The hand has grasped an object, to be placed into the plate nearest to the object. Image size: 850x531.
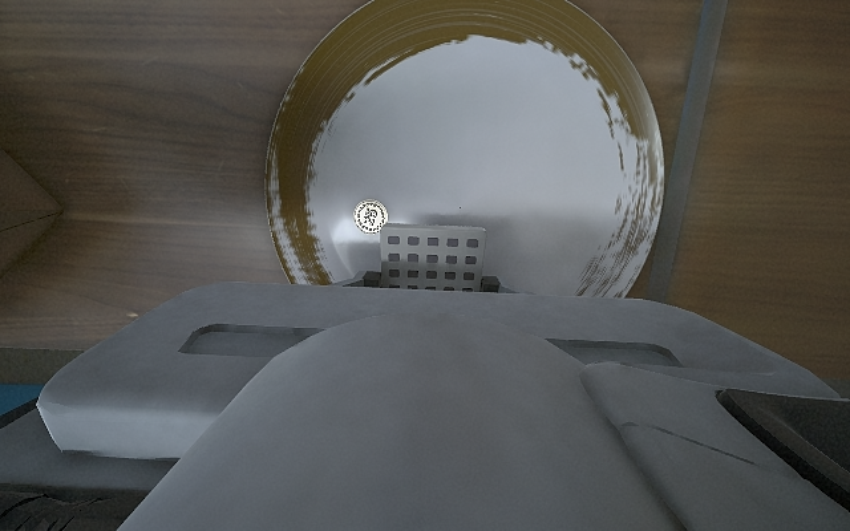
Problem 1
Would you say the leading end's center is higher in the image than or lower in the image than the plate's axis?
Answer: Lower
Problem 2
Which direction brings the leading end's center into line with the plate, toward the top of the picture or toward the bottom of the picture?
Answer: Up
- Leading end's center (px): [430, 286]
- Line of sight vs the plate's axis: 6°
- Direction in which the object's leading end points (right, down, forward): [0.03, -0.43, 0.90]
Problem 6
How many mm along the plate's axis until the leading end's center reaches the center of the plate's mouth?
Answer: Unclear from nearly end-on: about 16 to 37 mm. A look from the side would settle it.
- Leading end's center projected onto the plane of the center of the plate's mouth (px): [430, 277]
